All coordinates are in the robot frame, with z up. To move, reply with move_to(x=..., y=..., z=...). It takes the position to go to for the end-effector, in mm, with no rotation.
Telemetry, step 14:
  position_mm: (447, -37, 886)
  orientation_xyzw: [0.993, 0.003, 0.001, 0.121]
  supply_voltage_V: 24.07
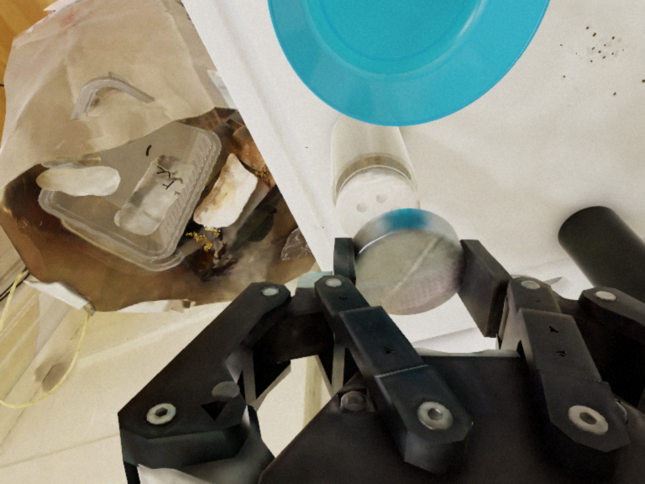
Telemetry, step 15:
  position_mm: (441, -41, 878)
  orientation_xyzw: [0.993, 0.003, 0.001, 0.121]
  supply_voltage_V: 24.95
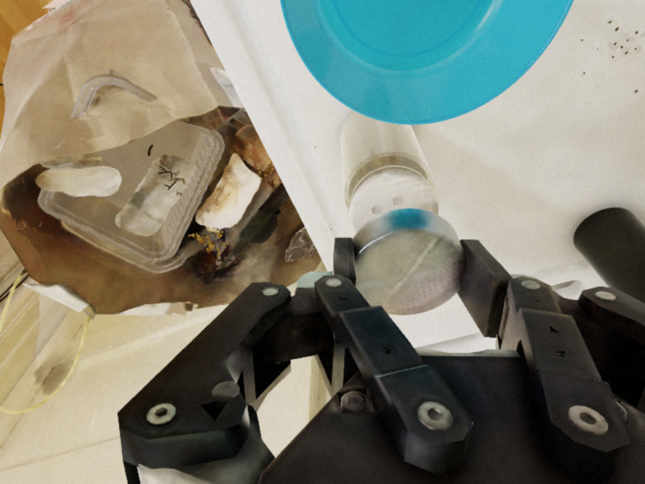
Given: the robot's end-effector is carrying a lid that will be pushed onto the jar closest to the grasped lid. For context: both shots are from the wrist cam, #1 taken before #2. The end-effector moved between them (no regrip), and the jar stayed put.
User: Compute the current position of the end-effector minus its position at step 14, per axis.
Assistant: (-6, -4, -8)
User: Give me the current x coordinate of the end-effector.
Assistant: 441
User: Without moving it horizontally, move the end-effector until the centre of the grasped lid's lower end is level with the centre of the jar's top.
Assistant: move_to(x=441, y=-41, z=860)
